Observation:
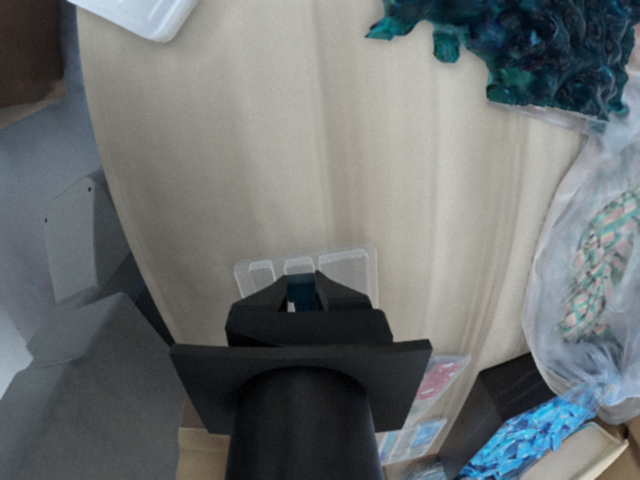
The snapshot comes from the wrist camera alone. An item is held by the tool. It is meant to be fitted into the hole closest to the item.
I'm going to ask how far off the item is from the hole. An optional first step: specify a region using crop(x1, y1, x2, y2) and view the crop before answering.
crop(260, 240, 360, 340)
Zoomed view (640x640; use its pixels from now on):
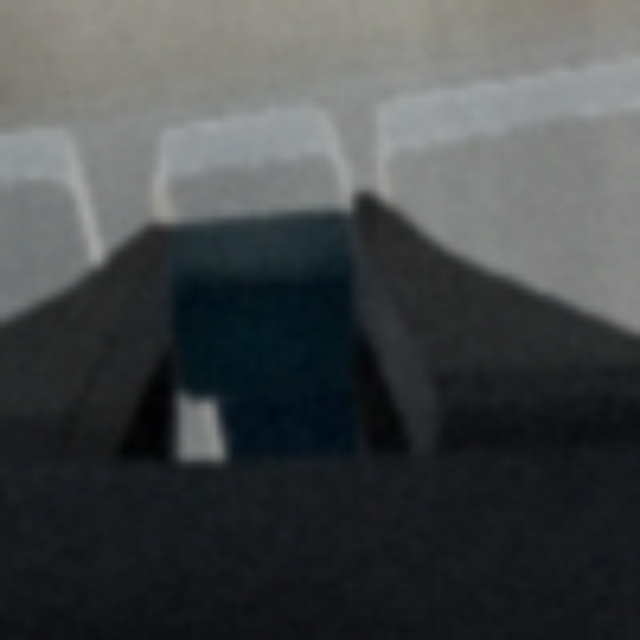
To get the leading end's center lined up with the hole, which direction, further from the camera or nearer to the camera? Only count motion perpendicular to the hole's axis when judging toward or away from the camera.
further
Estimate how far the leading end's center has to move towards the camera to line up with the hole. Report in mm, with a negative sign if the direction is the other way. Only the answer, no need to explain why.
-2.3
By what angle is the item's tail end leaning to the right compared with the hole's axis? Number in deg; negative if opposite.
1
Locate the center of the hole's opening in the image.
(262, 249)
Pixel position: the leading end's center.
(261, 274)
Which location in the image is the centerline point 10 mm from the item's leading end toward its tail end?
(268, 339)
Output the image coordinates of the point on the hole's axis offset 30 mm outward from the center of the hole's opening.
(278, 419)
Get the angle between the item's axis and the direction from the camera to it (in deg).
45
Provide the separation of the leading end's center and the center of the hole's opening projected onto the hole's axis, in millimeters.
7.9
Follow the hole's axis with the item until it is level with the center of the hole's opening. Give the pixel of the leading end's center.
(257, 233)
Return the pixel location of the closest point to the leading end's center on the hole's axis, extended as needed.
(266, 290)
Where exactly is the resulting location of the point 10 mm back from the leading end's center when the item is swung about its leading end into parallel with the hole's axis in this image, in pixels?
(266, 329)
